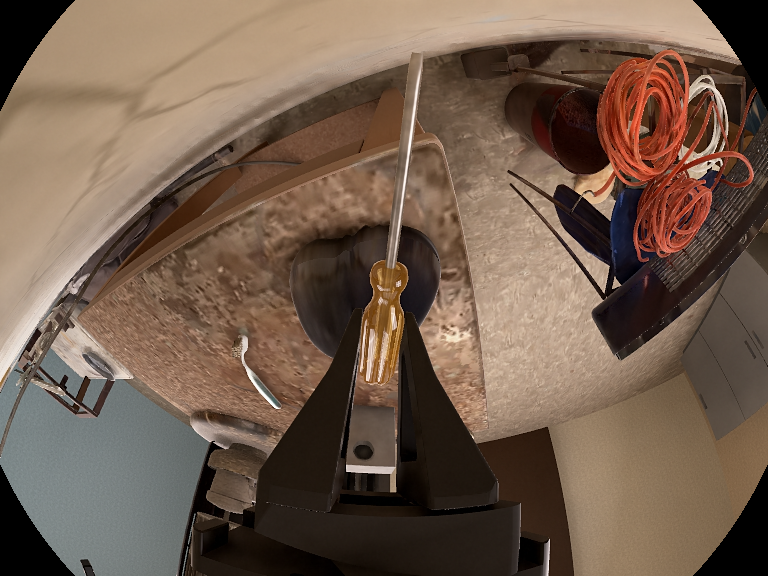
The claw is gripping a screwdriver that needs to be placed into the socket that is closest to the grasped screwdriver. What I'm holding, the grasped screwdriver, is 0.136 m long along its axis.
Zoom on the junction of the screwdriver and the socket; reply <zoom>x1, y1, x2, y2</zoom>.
<zoom>230, 190, 520, 480</zoom>
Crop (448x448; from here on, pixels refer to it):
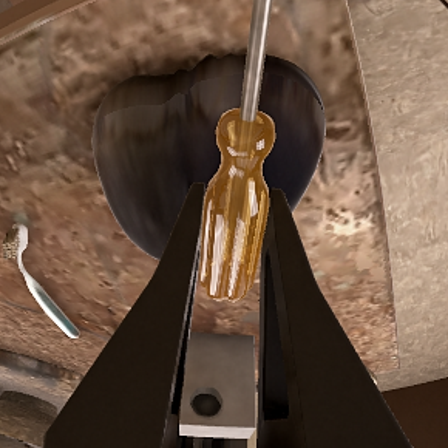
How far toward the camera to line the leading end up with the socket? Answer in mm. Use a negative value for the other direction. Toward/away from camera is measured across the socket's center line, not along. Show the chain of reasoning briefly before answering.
Leading end at (225,286), socket at (206,401)
Gap along the axis ≈ 141.4 mm
Pushed straight in, it lands at (205,403)
Its miss has a component of 2.3 px toward the camera
Scale that way ≈ 1.54 px/mm
Offset = 2.3 / 1.54 = 1.5 mm
So: -1.5
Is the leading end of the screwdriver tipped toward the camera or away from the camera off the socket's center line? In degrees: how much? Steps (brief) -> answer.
If it were straight, the screwdriver would be seen about 31° from end-on
It's seen about 35° from end-on
Its rear end leans 35 - 31 = 4° away from the camera, so its leading end points toward the camera
So: toward, 4°
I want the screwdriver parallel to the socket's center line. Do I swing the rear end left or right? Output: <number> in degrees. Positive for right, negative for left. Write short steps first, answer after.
Leading end at (225,286)
50 mm back along its center line: (240,170)
If it were straight, that would be at (242,180)
The difference has a component of 3.8 px left
At about 4.05 px/mm, that's 3.8 / 4.05 = 0.9 mm
Its rear end leans asin(0.9 / 50) = 1° that way, so its leading end points right
So: 1
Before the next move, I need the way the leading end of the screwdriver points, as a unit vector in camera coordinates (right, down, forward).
[-0.09, 0.79, 0.61]
